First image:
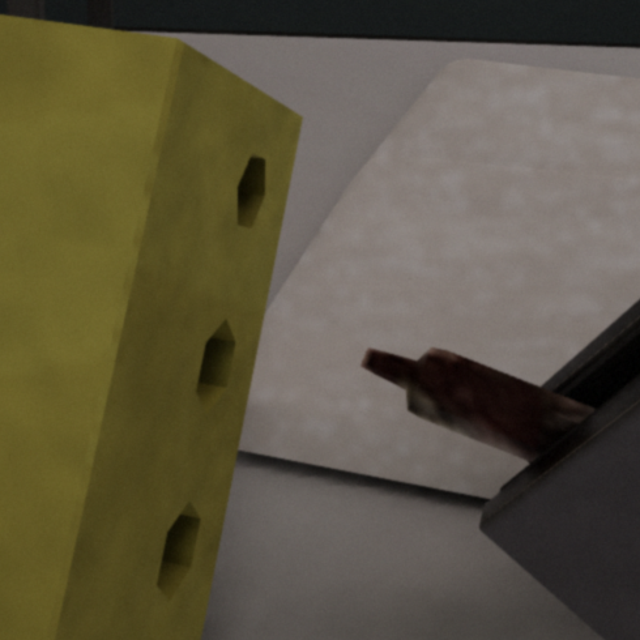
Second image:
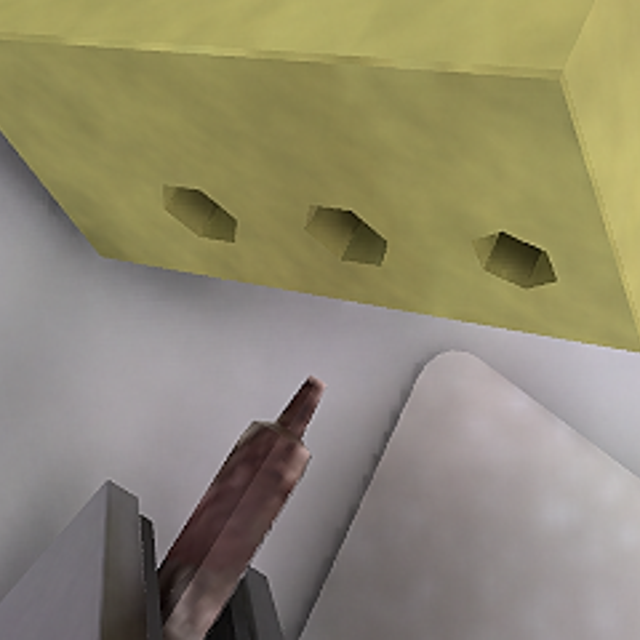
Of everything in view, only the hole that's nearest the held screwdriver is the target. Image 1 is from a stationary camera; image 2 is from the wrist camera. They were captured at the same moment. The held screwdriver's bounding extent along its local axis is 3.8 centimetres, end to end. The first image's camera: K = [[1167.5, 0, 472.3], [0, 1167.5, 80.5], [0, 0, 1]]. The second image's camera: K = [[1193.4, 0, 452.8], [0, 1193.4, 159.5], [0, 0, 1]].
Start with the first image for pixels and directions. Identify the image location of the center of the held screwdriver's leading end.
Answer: (364, 356)

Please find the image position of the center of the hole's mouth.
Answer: (216, 365)

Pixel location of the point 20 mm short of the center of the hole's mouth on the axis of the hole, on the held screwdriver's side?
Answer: (379, 396)

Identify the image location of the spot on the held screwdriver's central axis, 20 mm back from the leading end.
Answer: (521, 418)

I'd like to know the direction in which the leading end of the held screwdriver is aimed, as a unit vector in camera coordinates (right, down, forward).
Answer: [-0.93, -0.35, 0.05]

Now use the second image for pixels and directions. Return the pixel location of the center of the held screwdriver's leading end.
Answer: (318, 380)

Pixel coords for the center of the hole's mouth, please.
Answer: (345, 236)

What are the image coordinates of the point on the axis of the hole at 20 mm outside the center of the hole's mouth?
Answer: (264, 385)

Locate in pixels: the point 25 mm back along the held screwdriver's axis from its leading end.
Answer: (183, 601)

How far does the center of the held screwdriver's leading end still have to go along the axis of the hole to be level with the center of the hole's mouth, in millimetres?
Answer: 16.8 mm

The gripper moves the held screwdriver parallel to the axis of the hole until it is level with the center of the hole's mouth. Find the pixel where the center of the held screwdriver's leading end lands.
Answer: (382, 255)

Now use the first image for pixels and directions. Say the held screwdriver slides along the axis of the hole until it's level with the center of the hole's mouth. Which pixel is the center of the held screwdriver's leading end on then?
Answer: (231, 333)

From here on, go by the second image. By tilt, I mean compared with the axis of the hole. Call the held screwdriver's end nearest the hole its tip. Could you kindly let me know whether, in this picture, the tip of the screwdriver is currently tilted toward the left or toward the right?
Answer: The tip is tilted toward the right.

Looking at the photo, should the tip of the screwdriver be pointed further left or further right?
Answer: It should be pointed further left.

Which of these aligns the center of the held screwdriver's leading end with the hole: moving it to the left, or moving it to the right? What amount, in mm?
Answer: Left, 4.7 mm

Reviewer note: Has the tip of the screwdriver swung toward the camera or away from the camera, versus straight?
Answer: The tip has swung 14° toward the camera.

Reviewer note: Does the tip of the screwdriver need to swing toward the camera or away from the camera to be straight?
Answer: The tip needs to swing 14° away from the camera.
